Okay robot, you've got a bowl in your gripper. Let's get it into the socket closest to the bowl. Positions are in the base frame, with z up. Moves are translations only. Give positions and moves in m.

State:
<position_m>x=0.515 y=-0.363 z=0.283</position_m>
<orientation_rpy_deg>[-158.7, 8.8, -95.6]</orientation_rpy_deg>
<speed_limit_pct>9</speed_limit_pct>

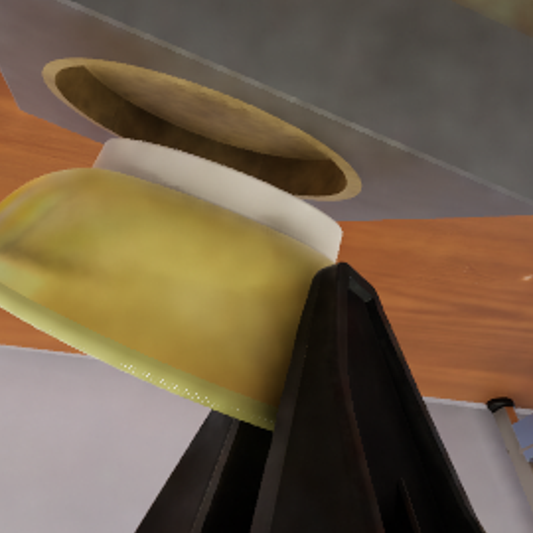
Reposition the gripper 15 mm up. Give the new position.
x=0.515 y=-0.363 z=0.298
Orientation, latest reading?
[-158.7, 8.8, -95.6]
